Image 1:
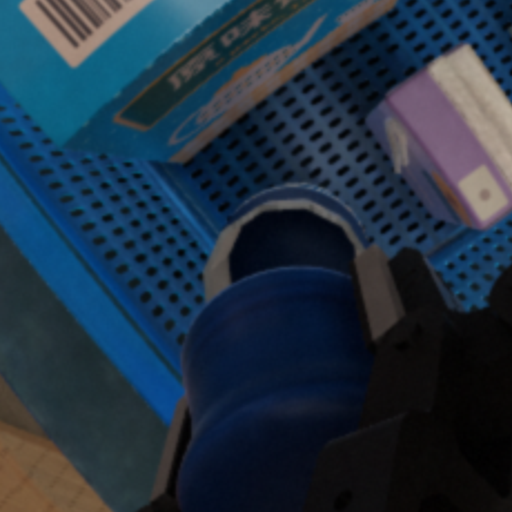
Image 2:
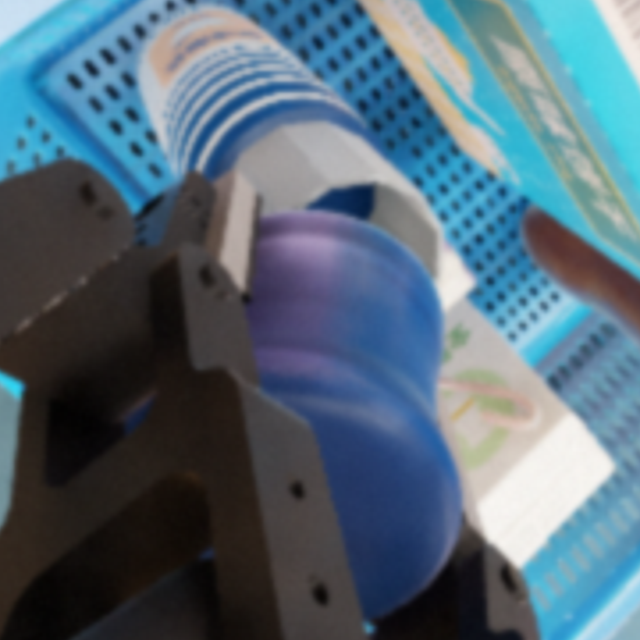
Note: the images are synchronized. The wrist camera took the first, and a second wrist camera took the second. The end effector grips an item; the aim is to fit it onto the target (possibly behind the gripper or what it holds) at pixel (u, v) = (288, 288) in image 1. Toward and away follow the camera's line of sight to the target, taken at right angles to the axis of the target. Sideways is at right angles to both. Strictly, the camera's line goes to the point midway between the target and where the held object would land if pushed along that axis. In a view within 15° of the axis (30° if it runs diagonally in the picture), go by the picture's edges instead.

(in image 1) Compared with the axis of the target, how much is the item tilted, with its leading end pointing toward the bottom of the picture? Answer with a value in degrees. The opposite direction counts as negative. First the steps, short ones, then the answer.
Leading end at (289, 359)
20 mm back along its center line: (305, 426)
If it were straight, that would be at (286, 390)
The difference has a component of 40.3 px toward the bottom of the picture
At about 4.94 px/mm, that's 40.3 / 4.94 = 8.2 mm
Its rear end leans asin(8.2 / 20) = 24° that way, so its leading end points toward the top of the picture
=> -24
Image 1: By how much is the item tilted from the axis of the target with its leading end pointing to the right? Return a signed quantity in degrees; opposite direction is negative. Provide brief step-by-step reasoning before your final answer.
Leading end at (289, 359)
20 mm back along its center line: (305, 426)
If it were straight, that would be at (286, 390)
The difference has a component of 18.0 px to the right
At about 5.31 px/mm, that's 18.0 / 5.31 = 3.4 mm
Its rear end leans asin(3.4 / 20) = 10° that way, so its leading end points to the left
=> -10
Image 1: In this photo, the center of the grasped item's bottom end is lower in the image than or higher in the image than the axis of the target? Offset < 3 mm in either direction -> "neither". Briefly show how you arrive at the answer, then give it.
Leading end at (289, 359), target at (288, 288)
Gap along the axis ≈ 13.9 mm
Pushed straight on, it lands at (291, 342)
Its miss has a component of 53.9 px toward the bottom of the picture
Scale that way ≈ 4.13 px/mm
Offset = 53.9 / 4.13 = 13.1 mm
=> lower
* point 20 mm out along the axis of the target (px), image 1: (285, 305)
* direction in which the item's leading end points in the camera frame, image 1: [-0.17, -0.70, 0.70]
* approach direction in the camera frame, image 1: [0.00, -0.35, 0.94]
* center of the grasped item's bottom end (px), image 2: (311, 322)
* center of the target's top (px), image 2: (353, 271)
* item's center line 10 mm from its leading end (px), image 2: (303, 365)
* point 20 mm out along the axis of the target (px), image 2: (392, 325)
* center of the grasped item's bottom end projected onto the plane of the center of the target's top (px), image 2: (289, 284)
